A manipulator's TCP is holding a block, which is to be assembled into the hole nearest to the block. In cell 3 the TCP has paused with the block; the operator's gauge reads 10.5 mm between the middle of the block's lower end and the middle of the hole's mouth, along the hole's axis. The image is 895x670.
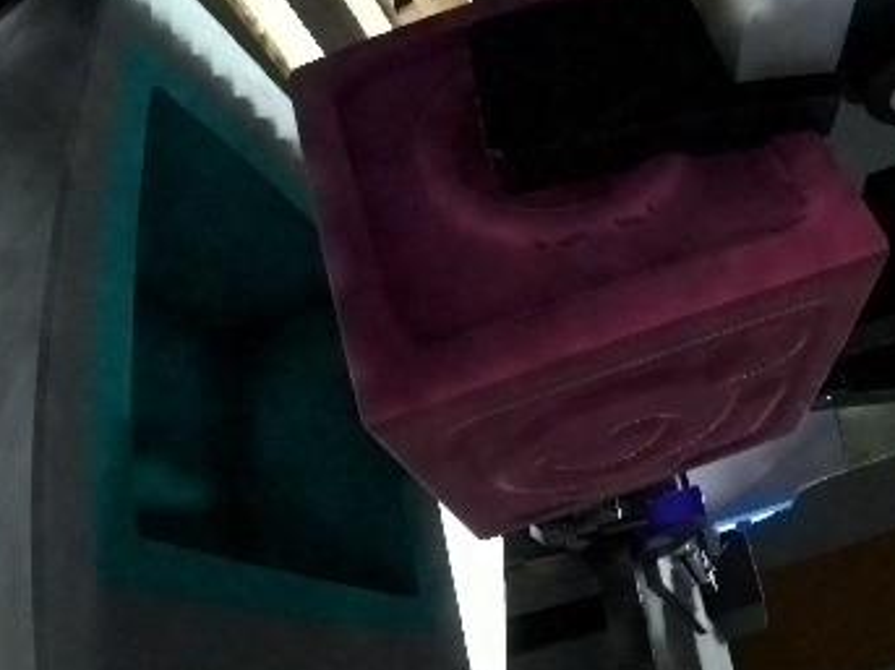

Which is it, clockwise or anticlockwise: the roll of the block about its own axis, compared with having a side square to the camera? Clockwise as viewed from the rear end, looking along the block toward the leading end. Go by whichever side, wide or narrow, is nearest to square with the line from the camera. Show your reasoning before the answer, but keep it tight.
Across its leading end, its midline runs from (349, 186) to (433, 504)
Square to the camera, that would run from (320, 146) to (452, 502)
So it's rolled about 32° clockwise
Final answer: Clockwise
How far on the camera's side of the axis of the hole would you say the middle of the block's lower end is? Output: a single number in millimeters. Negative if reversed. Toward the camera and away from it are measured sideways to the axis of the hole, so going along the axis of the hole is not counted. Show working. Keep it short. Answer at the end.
Leading end at (385, 324), hole at (289, 356)
Gap along the axis ≈ 10.5 mm
Pushed straight in, it lands at (320, 351)
Its miss has a component of 30.1 px further from the camera
Scale that way ≈ 3.25 px/mm
Offset = 30.1 / 3.25 = 9.3 mm
Final answer: -9.3
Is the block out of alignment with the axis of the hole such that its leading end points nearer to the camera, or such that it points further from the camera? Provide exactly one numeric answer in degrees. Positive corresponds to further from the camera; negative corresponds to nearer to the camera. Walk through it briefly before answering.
If it were straight, the block would be seen about 70° from end-on
It's seen about 81° from end-on
Its rear end leans 81 - 70 = 11° further from the camera, so its leading end points nearer to the camera
Final answer: -11
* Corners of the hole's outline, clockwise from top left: (152, 73), (367, 272), (421, 601), (134, 535)
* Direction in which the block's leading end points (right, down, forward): [-0.94, 0.33, 0.10]
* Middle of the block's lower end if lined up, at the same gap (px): (359, 326)
